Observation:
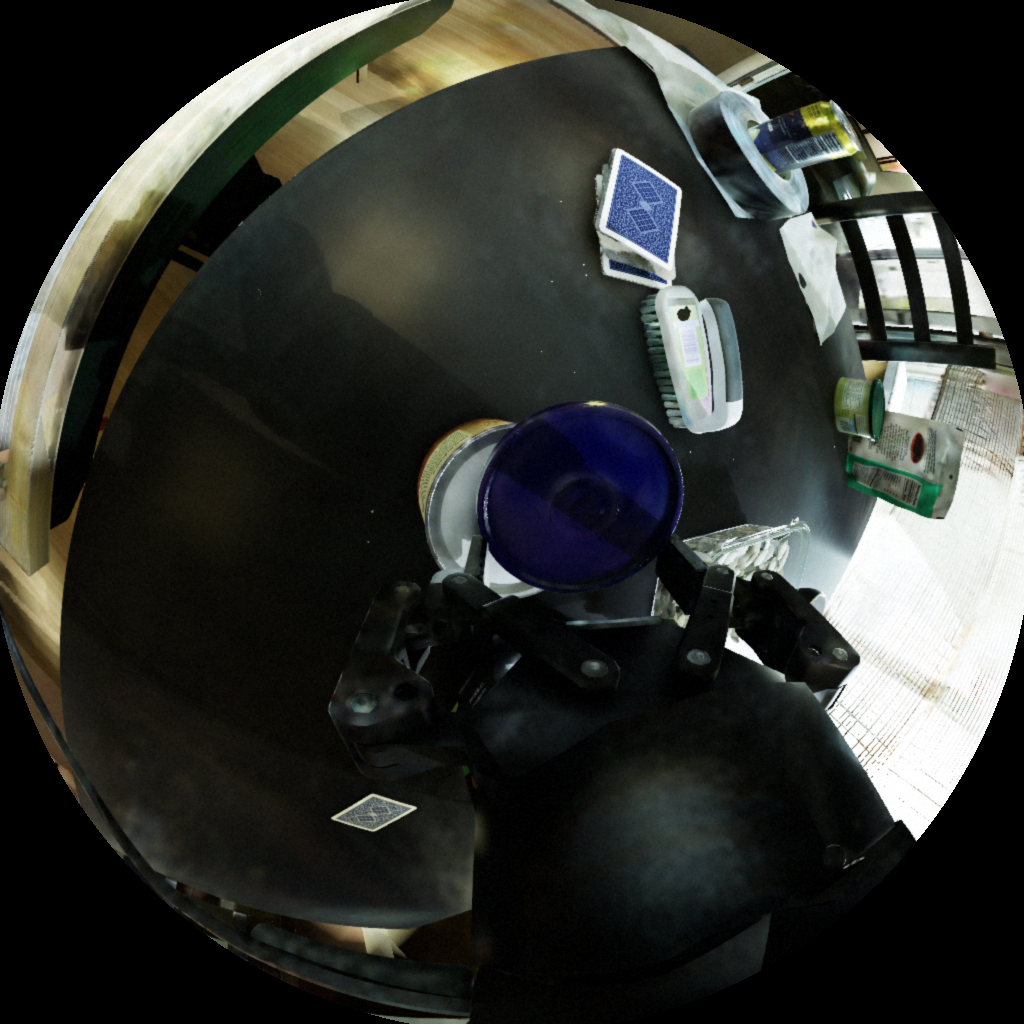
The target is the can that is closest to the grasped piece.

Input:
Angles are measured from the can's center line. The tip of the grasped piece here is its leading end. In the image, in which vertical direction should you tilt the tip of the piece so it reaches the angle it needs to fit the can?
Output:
Down
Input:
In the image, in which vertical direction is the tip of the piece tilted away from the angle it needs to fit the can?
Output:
Up
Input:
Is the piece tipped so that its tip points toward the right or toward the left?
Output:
Its tip points toward the right.
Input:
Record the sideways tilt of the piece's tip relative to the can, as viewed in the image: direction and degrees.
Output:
Right, 18°
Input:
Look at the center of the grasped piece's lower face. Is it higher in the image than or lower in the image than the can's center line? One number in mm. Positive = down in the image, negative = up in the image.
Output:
-10
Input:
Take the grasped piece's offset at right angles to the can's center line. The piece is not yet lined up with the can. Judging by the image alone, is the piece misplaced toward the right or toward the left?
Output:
Toward the right
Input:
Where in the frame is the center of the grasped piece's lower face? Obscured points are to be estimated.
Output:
[582, 504]
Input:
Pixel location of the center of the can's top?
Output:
[520, 518]
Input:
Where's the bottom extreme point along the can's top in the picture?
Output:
[519, 599]
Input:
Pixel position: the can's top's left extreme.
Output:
[424, 528]
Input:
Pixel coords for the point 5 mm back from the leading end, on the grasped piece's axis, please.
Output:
[584, 510]
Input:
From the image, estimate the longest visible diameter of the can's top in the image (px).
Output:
186 px
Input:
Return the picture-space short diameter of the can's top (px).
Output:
166 px
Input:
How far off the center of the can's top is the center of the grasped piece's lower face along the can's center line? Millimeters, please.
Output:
19 mm
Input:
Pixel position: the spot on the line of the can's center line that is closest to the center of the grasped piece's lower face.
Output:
[536, 532]
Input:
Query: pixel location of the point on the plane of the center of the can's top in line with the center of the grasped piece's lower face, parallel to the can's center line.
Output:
[561, 493]
